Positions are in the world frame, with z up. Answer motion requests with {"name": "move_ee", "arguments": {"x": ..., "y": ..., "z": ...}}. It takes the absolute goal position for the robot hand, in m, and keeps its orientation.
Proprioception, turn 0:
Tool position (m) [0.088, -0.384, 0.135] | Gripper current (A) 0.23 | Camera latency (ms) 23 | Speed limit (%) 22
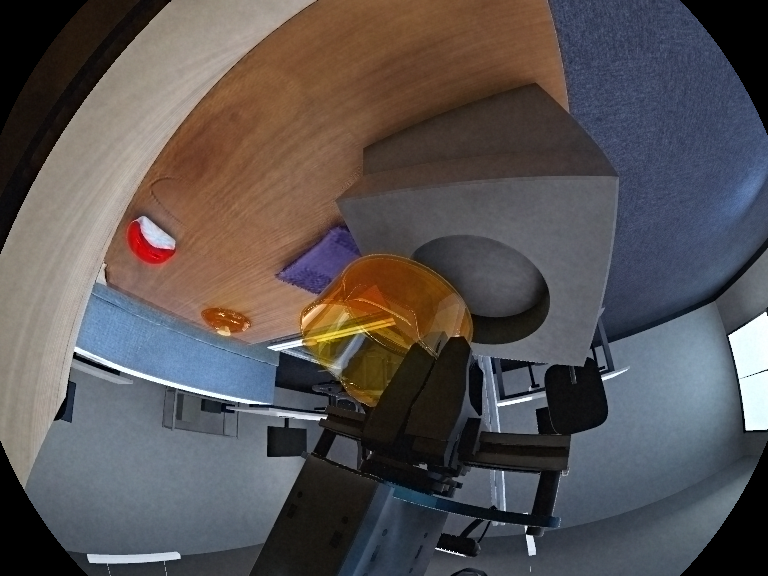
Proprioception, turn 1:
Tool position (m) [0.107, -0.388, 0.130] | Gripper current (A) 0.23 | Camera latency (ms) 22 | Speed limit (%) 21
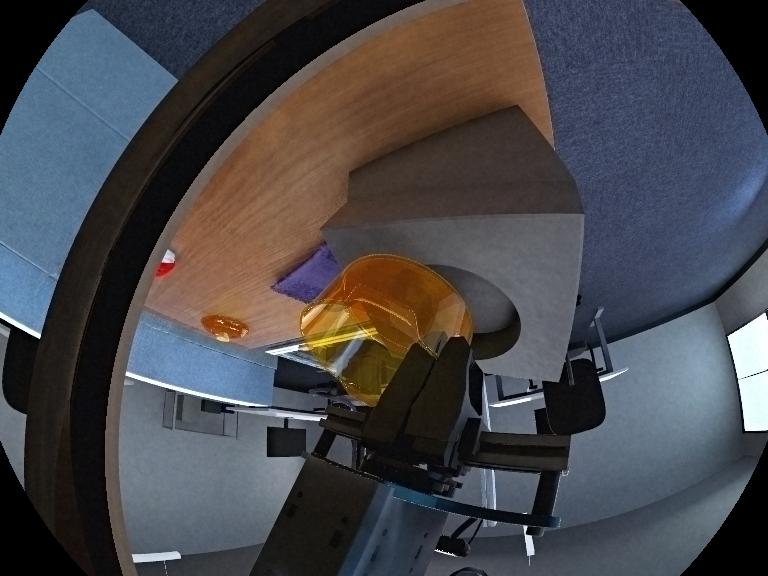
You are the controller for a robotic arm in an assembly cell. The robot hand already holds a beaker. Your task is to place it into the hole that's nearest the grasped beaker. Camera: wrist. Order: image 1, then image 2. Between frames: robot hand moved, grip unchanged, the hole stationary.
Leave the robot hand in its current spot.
{"name": "move_ee", "arguments": {"x": 0.107, "y": -0.388, "z": 0.130}}

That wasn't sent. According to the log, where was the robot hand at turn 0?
[0.088, -0.384, 0.135]

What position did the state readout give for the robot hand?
[0.107, -0.388, 0.130]
